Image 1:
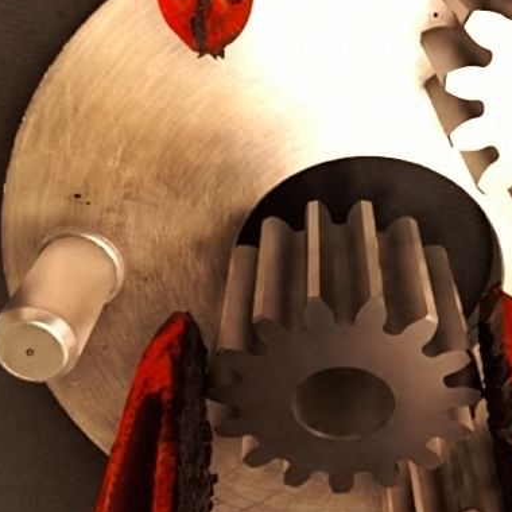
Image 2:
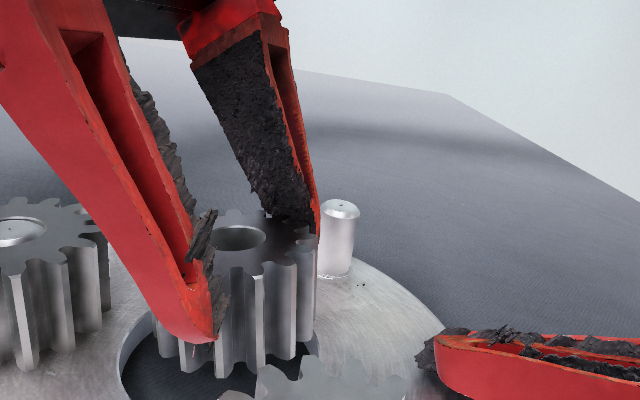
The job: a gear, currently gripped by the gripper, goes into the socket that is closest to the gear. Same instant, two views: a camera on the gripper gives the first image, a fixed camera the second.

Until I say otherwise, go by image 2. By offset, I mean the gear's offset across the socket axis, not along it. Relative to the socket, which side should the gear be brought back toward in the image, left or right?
Left

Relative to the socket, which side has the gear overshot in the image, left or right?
Right

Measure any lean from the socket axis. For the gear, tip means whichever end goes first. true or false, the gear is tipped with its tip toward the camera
true

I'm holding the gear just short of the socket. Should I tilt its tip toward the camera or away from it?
Away from the camera.

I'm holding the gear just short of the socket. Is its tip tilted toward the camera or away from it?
Toward the camera.

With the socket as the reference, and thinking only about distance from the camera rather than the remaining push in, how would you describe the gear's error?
Further from the camera than the target

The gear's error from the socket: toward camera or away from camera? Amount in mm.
Away from camera, 4 mm.

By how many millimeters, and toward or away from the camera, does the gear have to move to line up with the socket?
4 mm toward the camera.

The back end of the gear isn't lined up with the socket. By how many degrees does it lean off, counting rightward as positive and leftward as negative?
-6°

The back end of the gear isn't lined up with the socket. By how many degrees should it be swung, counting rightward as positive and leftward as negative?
+6°

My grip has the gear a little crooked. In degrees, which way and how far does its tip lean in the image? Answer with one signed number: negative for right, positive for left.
-6°
